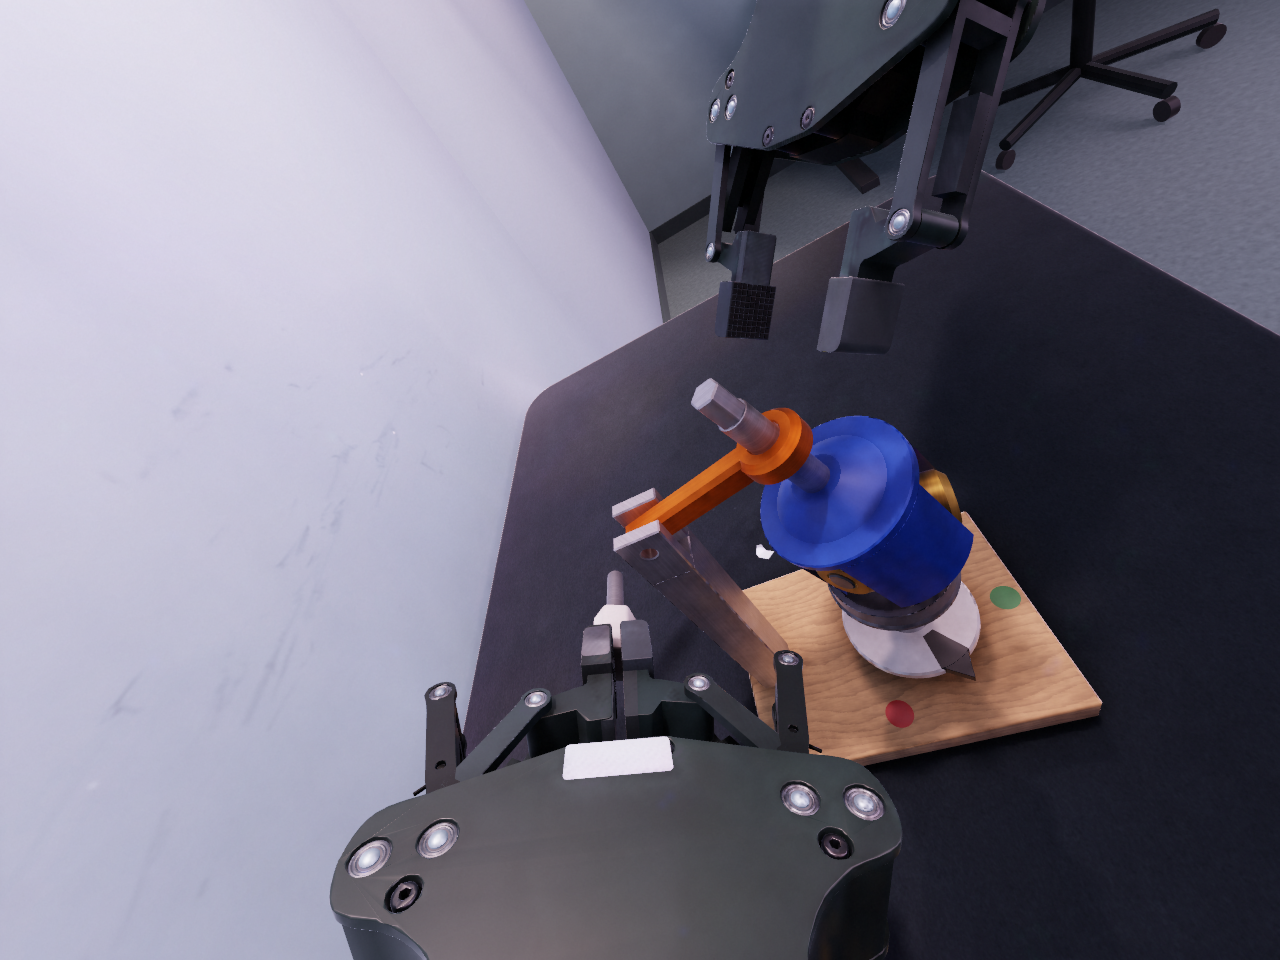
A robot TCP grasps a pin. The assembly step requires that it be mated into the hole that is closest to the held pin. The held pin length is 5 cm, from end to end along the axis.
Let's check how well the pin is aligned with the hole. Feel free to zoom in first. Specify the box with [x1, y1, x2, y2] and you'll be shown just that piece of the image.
[540, 510, 700, 670]
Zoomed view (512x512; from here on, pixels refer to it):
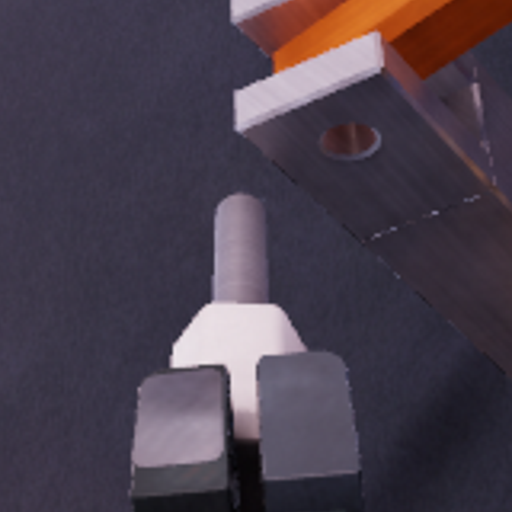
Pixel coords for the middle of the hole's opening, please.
[349, 141]
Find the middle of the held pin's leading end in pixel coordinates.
[241, 211]
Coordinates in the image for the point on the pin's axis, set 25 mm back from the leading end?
[240, 334]
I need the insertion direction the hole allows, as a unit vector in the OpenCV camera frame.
[-0.06, -0.71, 0.70]
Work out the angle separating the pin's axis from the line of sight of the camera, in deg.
31
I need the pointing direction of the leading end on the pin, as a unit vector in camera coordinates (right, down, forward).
[-0.04, -0.34, 0.94]
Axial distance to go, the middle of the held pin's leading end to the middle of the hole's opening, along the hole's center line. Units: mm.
3 mm
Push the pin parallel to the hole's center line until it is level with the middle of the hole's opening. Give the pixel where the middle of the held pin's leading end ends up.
[240, 190]
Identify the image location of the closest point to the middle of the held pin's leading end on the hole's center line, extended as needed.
[351, 162]
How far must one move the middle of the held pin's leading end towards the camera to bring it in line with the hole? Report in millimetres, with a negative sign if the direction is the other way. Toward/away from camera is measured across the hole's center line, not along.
9
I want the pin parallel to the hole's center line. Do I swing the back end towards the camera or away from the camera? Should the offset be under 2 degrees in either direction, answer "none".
Away
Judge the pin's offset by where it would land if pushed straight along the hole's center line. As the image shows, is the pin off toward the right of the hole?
No
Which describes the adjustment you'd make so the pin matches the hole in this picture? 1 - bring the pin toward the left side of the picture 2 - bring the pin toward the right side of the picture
2
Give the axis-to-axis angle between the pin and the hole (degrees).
26
